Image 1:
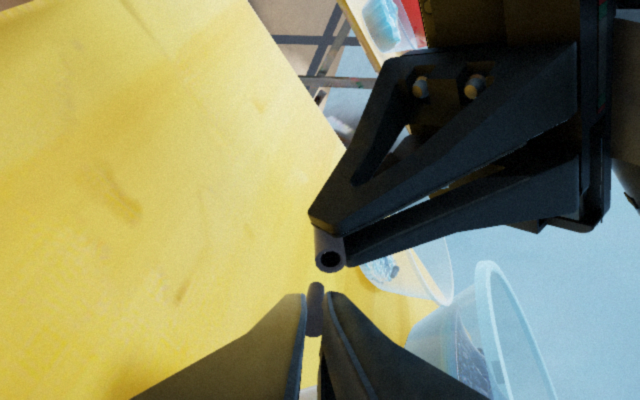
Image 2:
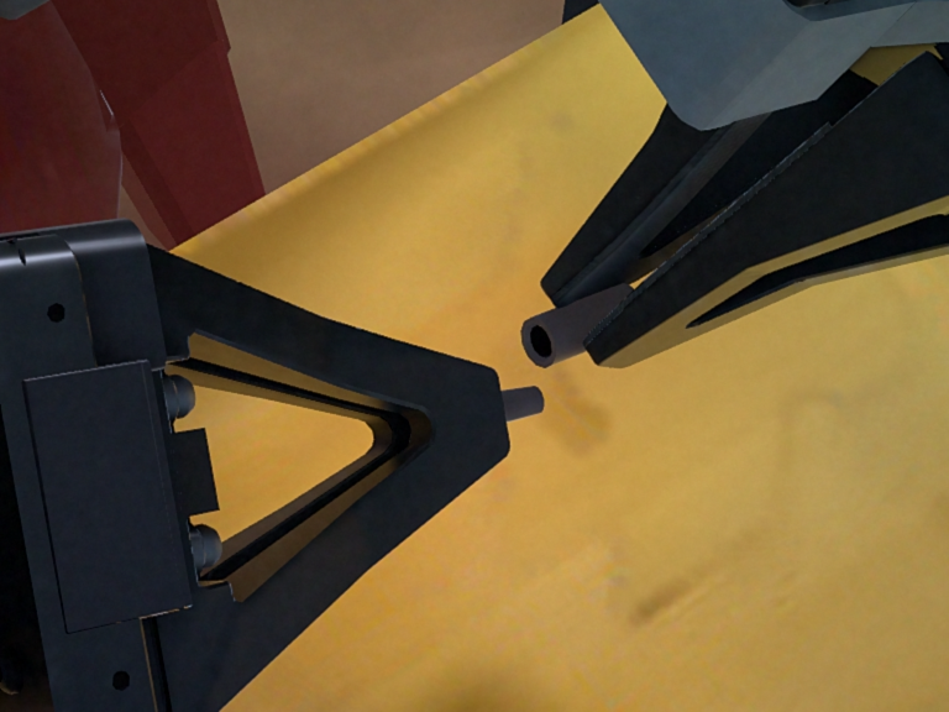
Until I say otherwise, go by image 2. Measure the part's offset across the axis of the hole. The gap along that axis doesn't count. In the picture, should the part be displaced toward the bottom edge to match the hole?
No
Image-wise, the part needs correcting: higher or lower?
Higher
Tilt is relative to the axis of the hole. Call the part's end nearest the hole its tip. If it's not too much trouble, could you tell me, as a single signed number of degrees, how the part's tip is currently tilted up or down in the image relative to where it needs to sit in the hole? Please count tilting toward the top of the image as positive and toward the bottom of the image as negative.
-9°
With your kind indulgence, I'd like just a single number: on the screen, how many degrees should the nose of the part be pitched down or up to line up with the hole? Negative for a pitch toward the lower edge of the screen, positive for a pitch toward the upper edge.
+9°
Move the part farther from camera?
No
